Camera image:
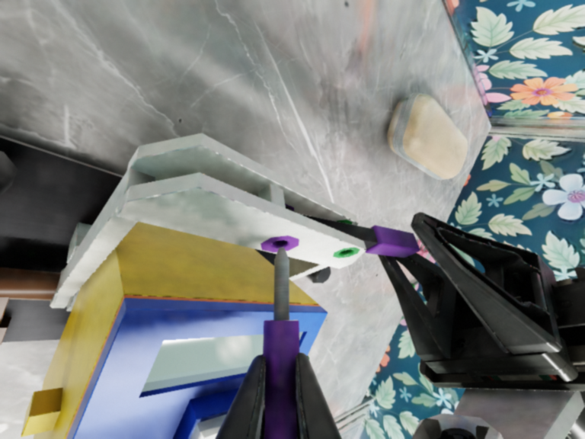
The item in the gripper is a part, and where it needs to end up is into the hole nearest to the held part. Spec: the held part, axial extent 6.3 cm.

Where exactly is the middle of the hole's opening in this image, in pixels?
(280, 244)
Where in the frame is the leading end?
(281, 247)
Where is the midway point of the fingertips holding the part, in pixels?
(280, 371)
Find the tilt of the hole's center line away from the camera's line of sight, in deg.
67°
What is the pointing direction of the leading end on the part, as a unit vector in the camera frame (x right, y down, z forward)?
[-0.01, -0.93, 0.36]
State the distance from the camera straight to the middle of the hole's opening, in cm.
11.3 cm
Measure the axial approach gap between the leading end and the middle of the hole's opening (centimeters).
0.41 cm
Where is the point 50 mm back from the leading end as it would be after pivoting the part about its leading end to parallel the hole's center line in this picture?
(299, 390)
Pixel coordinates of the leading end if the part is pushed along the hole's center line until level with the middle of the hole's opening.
(280, 239)
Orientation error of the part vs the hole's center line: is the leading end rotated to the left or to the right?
right
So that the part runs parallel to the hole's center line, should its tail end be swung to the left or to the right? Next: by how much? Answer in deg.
right, 7°
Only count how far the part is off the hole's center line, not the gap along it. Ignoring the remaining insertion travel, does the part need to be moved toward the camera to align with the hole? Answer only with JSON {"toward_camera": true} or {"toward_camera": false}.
{"toward_camera": false}
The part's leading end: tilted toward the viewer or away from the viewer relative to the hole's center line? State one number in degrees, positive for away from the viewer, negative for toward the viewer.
-8
